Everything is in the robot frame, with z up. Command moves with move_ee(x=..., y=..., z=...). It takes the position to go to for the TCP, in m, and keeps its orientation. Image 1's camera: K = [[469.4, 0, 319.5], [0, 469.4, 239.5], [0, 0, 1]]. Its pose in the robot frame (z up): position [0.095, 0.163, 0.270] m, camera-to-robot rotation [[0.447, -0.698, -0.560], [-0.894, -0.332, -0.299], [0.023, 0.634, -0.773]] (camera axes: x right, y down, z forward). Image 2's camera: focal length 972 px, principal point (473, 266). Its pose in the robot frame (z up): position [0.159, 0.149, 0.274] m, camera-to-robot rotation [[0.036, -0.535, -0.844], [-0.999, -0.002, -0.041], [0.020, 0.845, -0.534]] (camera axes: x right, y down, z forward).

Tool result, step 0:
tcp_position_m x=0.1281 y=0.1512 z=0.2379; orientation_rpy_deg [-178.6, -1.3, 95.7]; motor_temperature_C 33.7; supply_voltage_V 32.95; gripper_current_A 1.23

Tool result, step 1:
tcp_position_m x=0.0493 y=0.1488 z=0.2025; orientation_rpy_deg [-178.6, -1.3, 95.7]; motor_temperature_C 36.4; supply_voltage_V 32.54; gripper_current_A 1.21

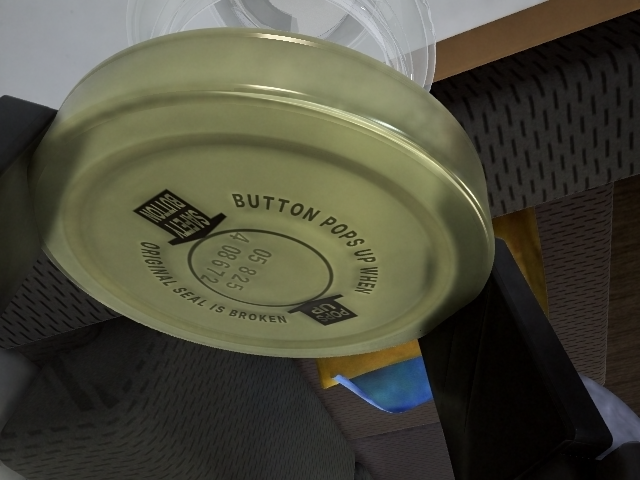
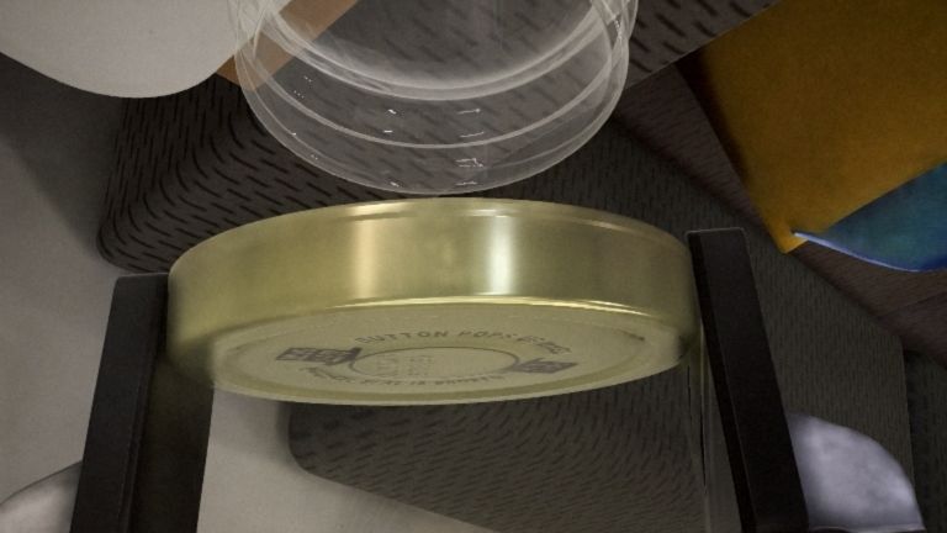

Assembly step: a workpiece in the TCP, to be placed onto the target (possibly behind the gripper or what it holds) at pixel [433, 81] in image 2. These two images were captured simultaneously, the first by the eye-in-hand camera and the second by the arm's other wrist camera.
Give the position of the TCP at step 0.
x=0.1281 y=0.1512 z=0.2379
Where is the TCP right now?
x=0.0493 y=0.1488 z=0.2025
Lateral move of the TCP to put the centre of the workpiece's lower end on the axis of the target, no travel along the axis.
move_ee(x=0.0488, y=0.1490, z=0.2025)
